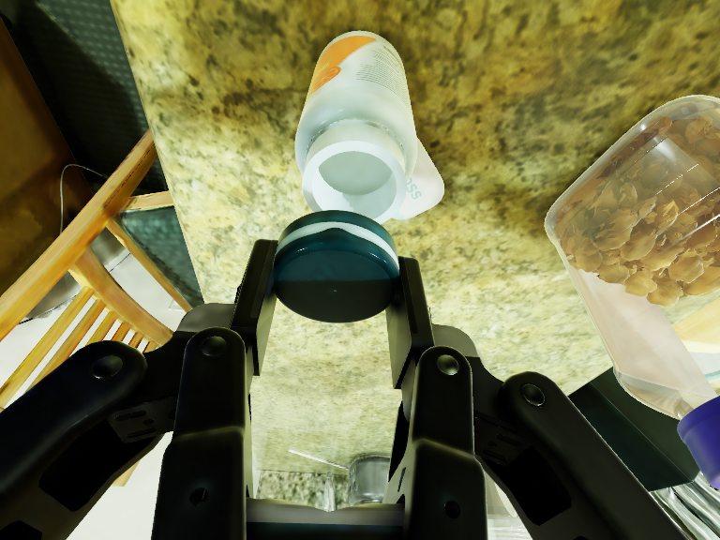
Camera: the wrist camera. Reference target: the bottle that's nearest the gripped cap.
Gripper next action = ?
Move the gripped cap 3.9 mm right and 9.5 mm closer to the camera. Then slide it straight on.
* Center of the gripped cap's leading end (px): (337, 256)
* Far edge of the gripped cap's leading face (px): (335, 293)
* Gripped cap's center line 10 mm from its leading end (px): (335, 279)
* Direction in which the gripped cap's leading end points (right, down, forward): [0.01, -0.75, 0.66]
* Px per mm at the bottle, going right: 2.7

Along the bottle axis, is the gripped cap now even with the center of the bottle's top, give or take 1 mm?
No
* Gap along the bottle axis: 25.1 mm
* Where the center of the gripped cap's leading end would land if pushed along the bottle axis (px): (342, 209)
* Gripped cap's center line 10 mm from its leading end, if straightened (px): (335, 279)
